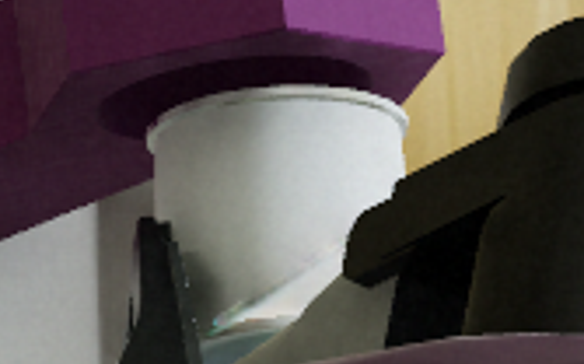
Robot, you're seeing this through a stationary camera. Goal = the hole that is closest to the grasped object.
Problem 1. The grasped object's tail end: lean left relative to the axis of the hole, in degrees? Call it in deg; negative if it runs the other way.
+4
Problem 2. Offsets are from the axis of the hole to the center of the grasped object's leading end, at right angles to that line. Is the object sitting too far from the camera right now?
Yes
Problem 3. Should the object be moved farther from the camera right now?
No
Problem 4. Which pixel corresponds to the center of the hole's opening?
(234, 99)
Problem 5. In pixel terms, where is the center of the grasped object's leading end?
(276, 125)
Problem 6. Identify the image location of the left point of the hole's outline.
(94, 117)
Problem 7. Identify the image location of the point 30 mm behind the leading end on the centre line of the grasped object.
(285, 280)
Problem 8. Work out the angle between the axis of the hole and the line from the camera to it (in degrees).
74°
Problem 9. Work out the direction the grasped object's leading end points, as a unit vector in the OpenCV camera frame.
[-0.06, -0.94, 0.33]
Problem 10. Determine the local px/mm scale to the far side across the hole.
1.5
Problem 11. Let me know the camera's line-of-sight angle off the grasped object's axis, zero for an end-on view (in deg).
72°
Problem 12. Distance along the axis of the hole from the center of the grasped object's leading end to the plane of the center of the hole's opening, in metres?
0.003 m
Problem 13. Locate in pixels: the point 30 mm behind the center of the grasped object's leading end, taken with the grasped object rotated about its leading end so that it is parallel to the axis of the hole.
(297, 280)
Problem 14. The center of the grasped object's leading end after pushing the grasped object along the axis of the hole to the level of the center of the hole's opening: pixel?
(274, 109)
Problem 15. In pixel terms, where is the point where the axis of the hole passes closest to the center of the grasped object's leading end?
(236, 115)
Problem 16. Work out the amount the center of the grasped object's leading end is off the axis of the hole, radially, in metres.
0.012 m
